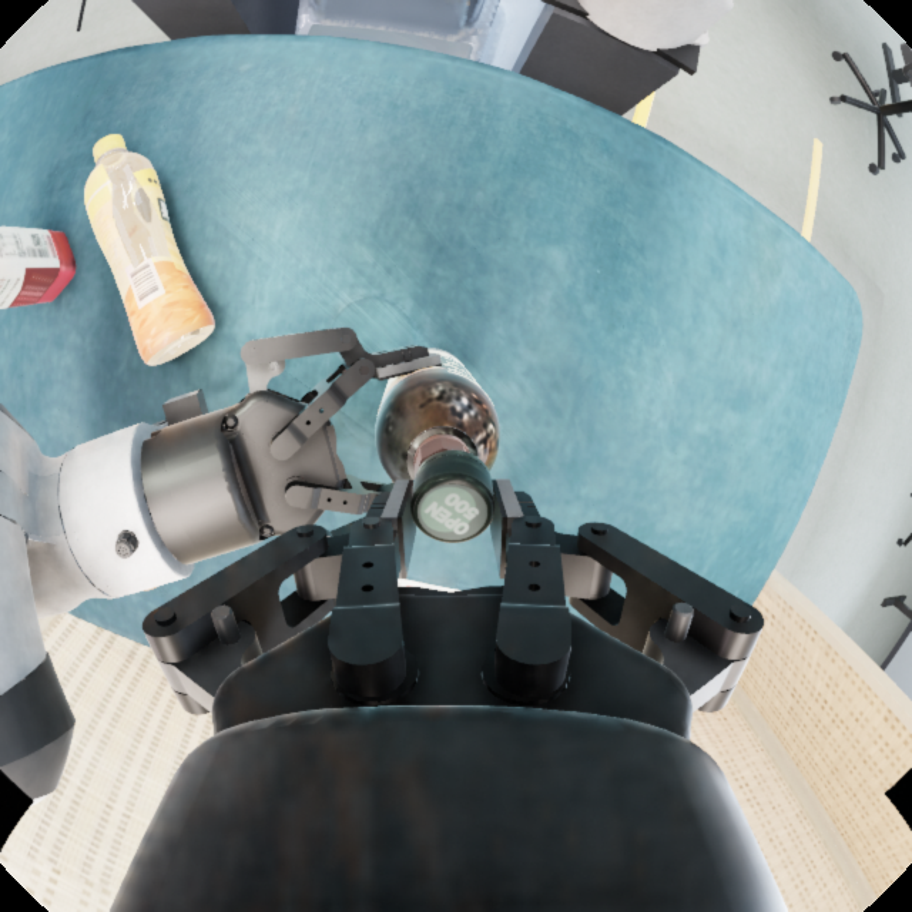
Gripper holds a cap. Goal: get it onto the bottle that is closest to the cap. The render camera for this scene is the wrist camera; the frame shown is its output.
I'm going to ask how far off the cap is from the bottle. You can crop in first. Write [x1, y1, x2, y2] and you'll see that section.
[360, 400, 510, 550]
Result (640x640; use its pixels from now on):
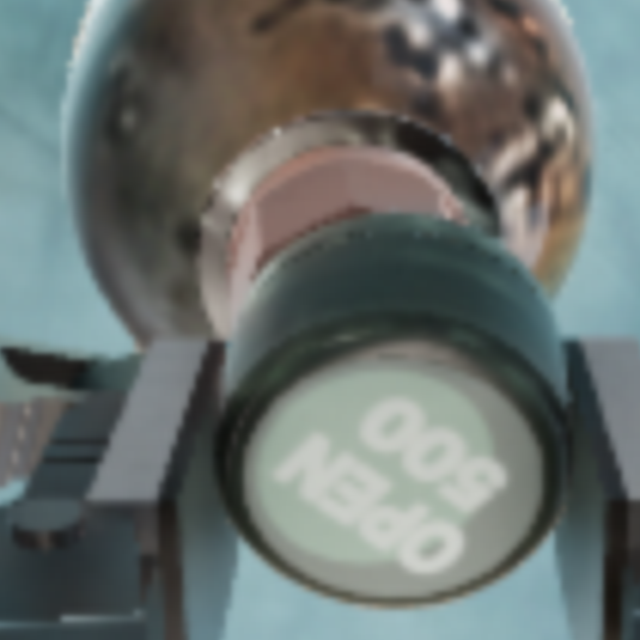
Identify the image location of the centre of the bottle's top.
[365, 329]
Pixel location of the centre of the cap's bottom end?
[396, 356]
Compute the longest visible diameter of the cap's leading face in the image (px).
330 px
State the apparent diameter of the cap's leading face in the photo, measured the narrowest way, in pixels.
278 px
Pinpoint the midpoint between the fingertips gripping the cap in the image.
[395, 469]
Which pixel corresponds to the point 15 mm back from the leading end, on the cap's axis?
[395, 454]
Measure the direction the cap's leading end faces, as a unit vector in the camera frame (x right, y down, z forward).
[0.00, -0.48, 0.88]
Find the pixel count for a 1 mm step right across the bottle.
10.7
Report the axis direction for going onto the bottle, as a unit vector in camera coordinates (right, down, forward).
[-0.11, -0.34, 0.93]
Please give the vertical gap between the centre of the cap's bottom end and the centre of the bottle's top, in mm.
7.0 mm
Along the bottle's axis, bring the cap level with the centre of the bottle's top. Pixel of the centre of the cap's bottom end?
[388, 326]
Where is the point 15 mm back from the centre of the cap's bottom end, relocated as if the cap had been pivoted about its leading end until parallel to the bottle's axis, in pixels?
[414, 429]
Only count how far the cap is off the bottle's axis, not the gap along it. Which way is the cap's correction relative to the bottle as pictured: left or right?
Left
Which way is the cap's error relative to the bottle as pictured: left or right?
Right
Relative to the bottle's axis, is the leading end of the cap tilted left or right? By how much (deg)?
Right, 8°
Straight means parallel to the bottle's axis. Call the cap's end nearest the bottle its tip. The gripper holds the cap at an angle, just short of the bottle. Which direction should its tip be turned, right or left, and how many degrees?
Left, 8 degrees
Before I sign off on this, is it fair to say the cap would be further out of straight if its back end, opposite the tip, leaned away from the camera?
Yes
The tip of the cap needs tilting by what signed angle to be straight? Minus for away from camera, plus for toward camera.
-7°
